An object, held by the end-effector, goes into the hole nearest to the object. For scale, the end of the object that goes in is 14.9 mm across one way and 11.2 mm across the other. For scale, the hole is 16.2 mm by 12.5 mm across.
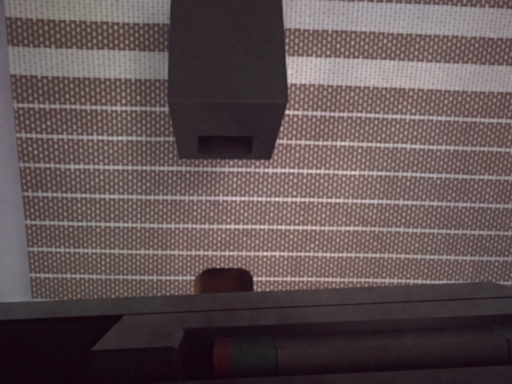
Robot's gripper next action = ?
Twist the object 16 degrees counterclockwise, as seen from its tail end. Shift the object 1.0 mm right and 8.3 mm toward the camera. Then slide it straight in.
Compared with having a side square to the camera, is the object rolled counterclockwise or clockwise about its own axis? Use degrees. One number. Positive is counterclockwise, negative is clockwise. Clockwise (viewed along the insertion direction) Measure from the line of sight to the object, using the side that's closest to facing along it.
-17
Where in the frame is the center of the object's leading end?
(222, 270)
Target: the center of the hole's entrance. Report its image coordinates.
(225, 145)
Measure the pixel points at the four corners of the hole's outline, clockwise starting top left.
(195, 135), (255, 136), (251, 154), (197, 154)
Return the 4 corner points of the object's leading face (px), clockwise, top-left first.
(193, 272), (203, 265), (252, 267), (240, 273)
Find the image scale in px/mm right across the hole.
3.5
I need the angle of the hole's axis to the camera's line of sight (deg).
65
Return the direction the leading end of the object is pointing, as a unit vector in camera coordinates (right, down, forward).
[-0.05, -0.94, 0.34]
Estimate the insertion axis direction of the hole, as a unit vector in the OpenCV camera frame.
[-0.03, -0.94, 0.33]
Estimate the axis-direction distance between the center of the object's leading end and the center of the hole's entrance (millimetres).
34.2
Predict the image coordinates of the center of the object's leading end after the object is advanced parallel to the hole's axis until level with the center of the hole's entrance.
(221, 157)
